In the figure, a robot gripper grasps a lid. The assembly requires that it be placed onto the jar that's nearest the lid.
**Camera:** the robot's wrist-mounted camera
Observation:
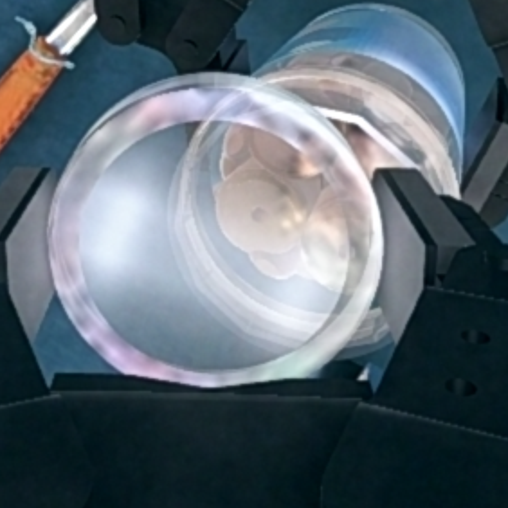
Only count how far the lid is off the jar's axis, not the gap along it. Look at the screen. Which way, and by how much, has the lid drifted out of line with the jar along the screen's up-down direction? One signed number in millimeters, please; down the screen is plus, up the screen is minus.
-3.4 mm
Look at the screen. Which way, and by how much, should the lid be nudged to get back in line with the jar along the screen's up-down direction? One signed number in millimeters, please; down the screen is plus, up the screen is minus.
+3.4 mm
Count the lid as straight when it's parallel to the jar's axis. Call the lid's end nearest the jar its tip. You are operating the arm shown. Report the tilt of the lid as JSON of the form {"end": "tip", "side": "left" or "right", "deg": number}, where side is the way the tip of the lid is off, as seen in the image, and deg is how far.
{"end": "tip", "side": "left", "deg": 15}
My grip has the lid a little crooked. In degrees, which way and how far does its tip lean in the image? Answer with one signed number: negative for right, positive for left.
15°
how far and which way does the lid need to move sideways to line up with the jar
12.9 mm right
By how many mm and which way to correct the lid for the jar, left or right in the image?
12.9 mm right
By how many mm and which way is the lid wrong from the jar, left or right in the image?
12.9 mm left
